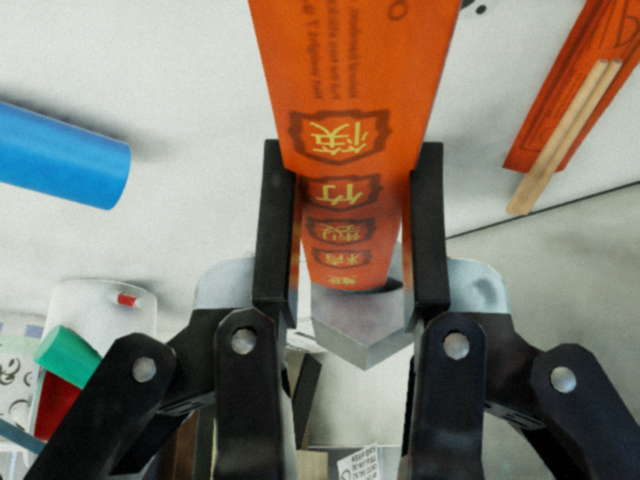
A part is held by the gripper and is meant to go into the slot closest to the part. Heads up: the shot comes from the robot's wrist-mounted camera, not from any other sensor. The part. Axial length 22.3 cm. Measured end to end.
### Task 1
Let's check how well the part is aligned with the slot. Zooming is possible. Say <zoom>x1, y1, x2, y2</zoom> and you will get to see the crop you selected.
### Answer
<zoom>230, 120, 460, 350</zoom>
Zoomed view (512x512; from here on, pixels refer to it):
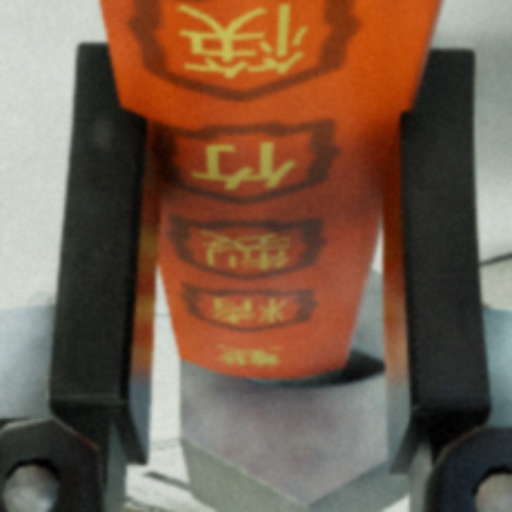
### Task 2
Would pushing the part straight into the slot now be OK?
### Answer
Not yet. Tilt the part's rear end 4° away from the camera, pivoting on its leading end. Shift the part 6.9 mm right and 0.9 mm away from the camera. Then slide it straight in.
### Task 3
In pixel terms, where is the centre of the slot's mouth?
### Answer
[304, 364]
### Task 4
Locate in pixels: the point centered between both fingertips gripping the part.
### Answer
[266, 91]
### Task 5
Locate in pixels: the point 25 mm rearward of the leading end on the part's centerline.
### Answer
[263, 324]
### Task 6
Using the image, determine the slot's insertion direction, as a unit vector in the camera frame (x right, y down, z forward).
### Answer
[0.04, 0.36, 0.93]
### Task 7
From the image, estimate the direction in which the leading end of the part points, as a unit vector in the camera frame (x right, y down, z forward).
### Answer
[0.04, 0.29, 0.96]
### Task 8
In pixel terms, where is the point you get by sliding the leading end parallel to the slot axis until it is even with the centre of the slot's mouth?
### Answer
[262, 367]
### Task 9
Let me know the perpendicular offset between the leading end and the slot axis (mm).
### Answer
7.0 mm
